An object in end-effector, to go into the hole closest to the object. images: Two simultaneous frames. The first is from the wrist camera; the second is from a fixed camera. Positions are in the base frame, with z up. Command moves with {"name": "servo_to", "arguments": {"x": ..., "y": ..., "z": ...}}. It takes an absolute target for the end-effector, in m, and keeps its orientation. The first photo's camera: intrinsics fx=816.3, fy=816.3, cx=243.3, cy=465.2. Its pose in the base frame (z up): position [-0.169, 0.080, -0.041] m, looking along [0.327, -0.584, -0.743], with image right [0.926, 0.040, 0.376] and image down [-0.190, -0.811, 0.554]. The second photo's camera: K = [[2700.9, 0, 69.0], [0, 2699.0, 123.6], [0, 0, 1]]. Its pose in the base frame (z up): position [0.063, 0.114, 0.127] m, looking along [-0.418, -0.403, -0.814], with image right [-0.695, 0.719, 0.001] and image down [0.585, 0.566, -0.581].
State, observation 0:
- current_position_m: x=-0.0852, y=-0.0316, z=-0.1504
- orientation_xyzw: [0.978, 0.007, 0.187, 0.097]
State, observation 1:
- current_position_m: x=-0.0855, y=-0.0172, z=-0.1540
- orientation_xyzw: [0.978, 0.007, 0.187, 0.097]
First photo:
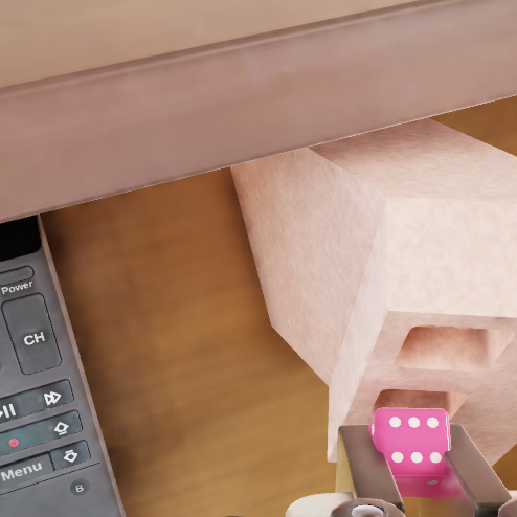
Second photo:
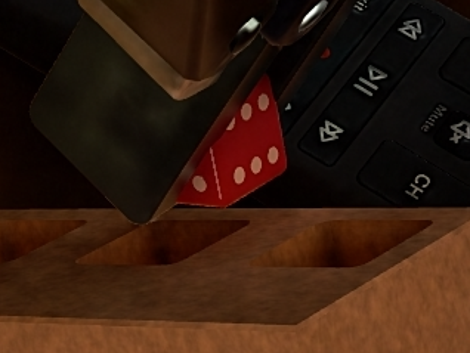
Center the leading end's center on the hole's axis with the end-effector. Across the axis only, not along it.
{"name": "servo_to", "arguments": {"x": -0.0801, "y": -0.0229, "z": -0.1564}}

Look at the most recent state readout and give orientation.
[0.978, 0.007, 0.187, 0.097]

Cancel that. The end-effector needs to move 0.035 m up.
{"name": "servo_to", "arguments": {"x": -0.0855, "y": -0.0172, "z": -0.1190}}

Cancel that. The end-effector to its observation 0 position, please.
{"name": "servo_to", "arguments": {"x": -0.0852, "y": -0.0316, "z": -0.1504}}
